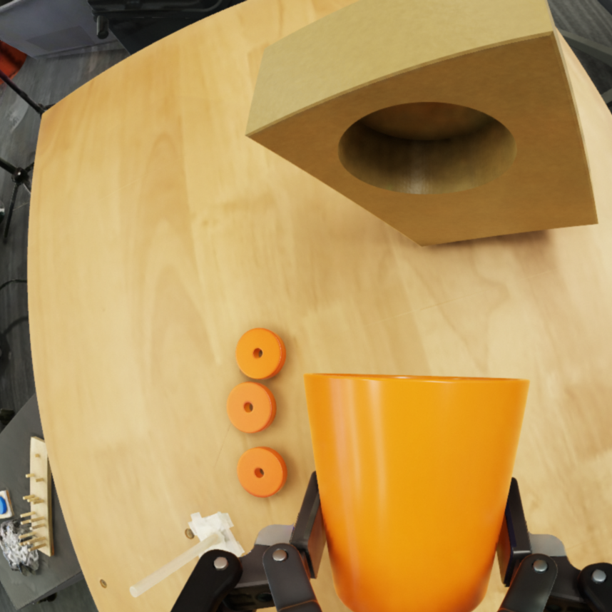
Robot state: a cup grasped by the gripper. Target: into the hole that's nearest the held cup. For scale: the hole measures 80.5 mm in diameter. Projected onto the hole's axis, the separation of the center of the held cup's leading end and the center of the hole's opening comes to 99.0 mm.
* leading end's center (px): (416, 376)
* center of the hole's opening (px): (427, 155)
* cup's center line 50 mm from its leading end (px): (412, 513)
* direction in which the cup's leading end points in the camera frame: [0.03, -1.00, 0.07]
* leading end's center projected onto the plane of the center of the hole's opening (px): (416, 131)
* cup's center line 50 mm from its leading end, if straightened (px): (416, 515)
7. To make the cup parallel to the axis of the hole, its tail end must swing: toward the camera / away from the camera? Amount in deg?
toward, 3°
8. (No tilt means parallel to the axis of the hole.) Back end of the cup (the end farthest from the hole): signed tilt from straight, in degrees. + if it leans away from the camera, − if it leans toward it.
3°
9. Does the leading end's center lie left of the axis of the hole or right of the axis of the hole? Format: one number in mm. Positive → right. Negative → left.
-4.4
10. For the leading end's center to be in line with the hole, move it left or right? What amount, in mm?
right, 4.4 mm
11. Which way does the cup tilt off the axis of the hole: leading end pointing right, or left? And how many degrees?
right, 1°
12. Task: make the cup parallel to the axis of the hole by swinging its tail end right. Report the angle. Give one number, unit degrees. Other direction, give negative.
1
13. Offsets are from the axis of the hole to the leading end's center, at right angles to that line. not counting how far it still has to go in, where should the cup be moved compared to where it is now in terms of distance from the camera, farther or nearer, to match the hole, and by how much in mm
farther, 20.3 mm
